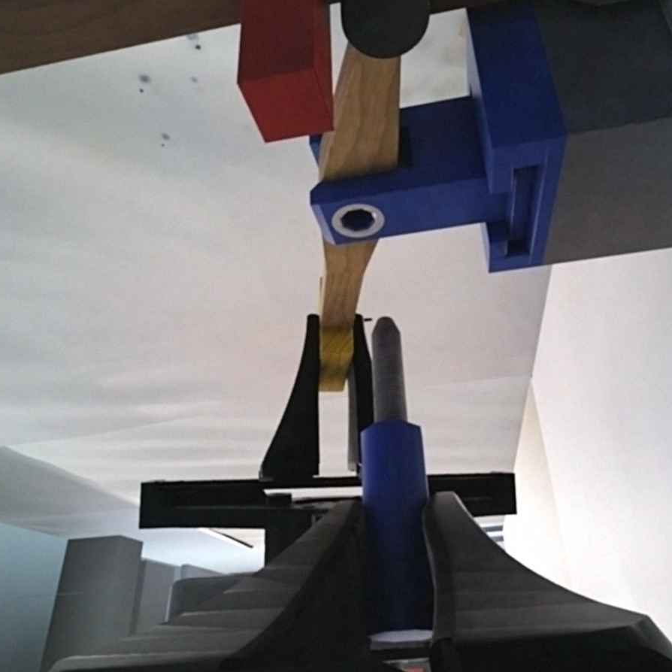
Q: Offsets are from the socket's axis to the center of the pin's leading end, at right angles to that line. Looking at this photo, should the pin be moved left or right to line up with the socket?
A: It should be moved left.
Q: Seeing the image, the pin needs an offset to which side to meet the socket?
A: The left
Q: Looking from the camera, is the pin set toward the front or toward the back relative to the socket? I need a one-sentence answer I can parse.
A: It is set toward the back.
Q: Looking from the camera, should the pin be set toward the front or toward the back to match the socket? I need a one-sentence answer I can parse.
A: It should be set toward the front.
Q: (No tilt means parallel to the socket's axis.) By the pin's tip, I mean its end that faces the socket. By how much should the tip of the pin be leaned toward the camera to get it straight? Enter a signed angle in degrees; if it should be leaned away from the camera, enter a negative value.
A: 11.3°
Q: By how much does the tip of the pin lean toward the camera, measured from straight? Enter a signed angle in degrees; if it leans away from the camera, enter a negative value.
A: -11.3°
